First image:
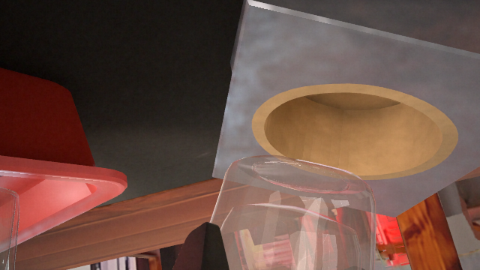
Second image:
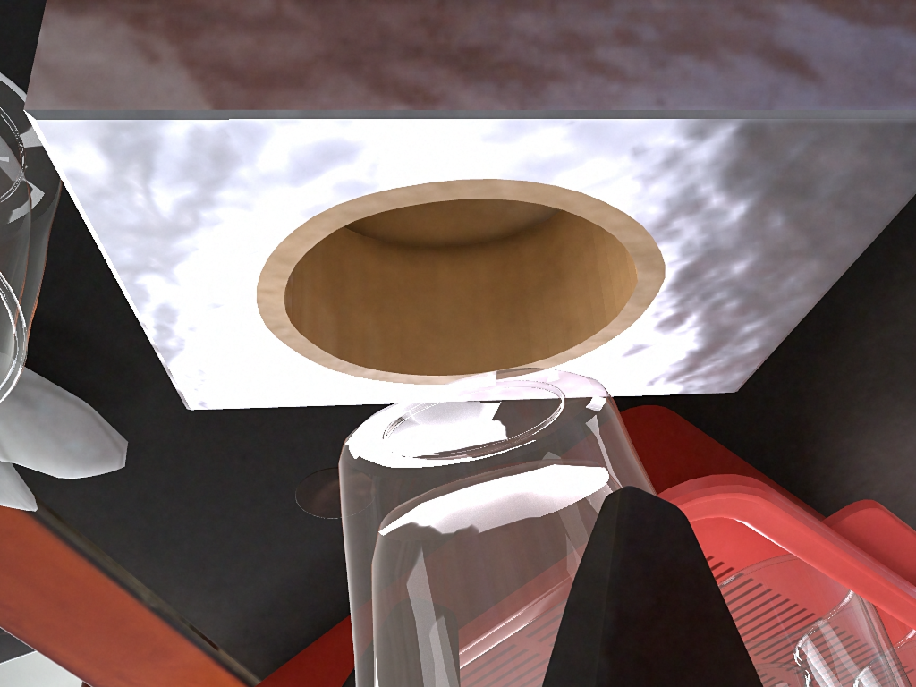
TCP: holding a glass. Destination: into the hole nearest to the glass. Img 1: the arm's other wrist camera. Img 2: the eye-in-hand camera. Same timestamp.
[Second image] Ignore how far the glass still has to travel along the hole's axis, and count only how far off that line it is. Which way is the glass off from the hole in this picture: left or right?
right

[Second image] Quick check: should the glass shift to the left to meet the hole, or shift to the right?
It should shift to the left.

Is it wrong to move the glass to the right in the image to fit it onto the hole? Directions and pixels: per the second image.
Yes

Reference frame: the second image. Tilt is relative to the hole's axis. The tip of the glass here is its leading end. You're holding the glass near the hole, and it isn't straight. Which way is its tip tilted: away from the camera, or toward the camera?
toward

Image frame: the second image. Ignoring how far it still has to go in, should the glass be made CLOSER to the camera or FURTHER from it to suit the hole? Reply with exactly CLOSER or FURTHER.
CLOSER

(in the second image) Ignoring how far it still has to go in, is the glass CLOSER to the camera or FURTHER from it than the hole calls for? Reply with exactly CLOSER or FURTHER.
FURTHER

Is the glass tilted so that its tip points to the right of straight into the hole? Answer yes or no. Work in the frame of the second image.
no

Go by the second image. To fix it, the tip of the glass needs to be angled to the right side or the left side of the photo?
It needs to be angled to the right side.
